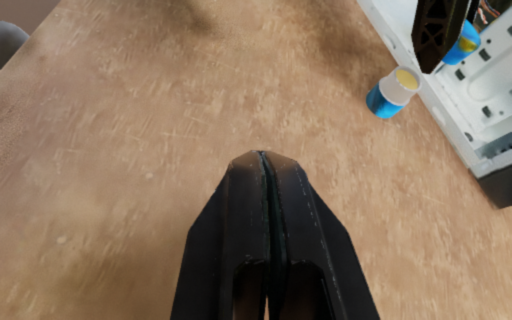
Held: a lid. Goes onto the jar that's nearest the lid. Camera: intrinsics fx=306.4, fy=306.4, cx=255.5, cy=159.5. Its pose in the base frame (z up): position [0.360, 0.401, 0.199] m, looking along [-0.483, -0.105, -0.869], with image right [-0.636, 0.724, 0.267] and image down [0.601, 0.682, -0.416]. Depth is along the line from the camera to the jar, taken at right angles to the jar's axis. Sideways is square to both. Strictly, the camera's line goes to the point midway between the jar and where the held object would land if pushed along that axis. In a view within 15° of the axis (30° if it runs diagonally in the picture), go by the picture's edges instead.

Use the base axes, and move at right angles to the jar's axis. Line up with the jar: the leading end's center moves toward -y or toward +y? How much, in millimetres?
0 mm
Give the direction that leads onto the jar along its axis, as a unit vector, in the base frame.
[0.00, 0.00, -1.00]
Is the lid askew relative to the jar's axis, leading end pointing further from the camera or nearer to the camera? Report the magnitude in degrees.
7° nearer
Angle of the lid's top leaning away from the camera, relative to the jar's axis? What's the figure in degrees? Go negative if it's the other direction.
+7
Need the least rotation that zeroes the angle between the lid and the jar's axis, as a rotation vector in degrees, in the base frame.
[5, 7, 0]
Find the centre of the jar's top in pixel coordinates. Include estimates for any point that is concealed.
[408, 78]
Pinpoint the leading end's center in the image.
[440, 47]
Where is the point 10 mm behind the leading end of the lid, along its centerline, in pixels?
[453, 37]
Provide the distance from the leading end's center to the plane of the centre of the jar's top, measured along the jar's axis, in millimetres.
34
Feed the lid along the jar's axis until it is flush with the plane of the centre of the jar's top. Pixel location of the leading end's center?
[408, 78]
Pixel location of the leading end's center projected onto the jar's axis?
[440, 48]
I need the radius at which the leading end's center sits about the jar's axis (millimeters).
1
